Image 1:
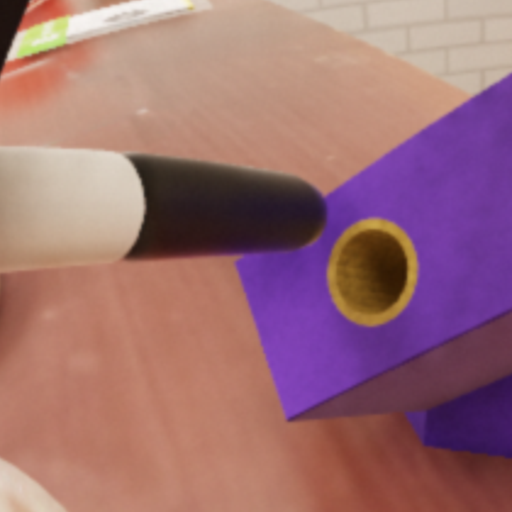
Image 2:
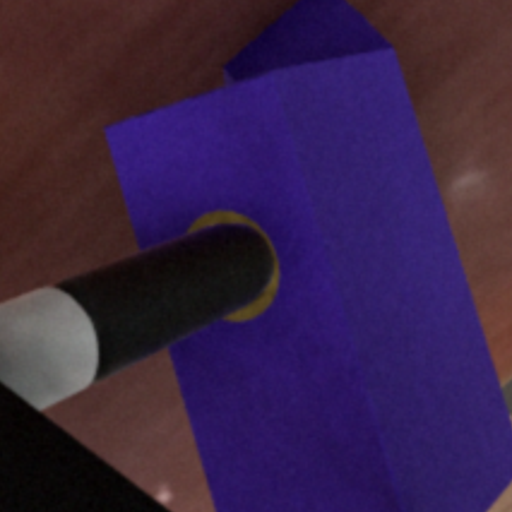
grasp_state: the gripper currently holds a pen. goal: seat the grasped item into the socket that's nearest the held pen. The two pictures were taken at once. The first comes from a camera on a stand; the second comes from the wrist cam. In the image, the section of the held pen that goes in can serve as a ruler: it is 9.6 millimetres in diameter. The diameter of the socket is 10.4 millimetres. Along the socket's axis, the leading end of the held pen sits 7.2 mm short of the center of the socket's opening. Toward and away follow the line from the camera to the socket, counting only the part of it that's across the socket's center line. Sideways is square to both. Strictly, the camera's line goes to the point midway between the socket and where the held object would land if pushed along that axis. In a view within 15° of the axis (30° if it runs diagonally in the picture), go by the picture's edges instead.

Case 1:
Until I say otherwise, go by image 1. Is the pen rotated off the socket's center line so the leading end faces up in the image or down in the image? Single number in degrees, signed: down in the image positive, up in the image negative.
-6
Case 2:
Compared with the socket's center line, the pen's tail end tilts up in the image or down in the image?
down
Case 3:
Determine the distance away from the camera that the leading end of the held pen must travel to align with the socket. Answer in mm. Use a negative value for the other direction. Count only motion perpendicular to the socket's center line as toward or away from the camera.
-5.7
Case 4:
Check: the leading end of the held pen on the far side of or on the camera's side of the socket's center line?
far side
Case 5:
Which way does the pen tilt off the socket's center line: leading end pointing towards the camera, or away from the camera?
away
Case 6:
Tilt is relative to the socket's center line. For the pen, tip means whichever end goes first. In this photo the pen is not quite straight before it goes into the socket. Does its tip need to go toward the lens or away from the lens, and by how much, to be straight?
Toward the lens, 7°
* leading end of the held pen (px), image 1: [304, 214]
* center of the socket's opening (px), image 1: [370, 271]
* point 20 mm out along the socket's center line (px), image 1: [253, 251]
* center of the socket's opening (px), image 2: [228, 266]
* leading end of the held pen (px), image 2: [249, 256]
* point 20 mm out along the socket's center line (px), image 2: [132, 308]
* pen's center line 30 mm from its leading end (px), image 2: [52, 342]
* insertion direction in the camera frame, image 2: [0.59, -0.10, 0.80]
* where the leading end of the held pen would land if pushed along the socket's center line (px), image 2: [280, 242]
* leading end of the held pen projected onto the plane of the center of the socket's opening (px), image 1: [342, 223]
